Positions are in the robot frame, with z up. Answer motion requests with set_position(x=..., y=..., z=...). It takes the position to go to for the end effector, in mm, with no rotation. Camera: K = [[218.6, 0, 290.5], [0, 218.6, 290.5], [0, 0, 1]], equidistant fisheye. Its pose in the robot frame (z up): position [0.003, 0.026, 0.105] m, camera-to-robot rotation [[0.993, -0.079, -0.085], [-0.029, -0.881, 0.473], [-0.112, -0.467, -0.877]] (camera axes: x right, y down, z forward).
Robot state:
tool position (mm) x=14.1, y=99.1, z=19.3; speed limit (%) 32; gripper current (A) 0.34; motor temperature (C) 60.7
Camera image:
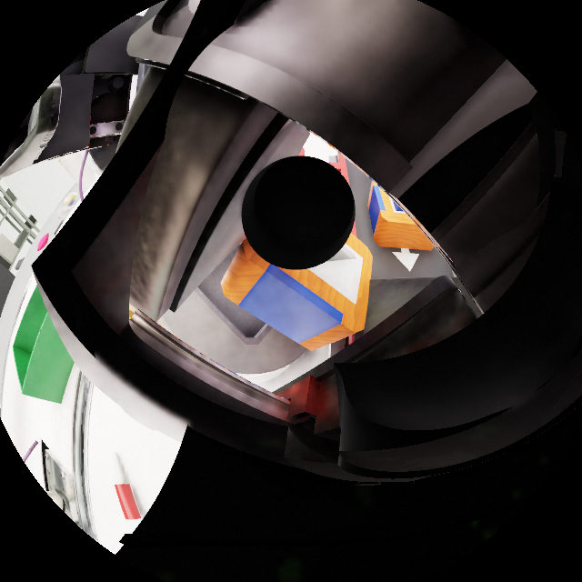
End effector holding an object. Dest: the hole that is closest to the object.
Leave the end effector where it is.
set_position(x=14.1, y=99.1, z=19.3)
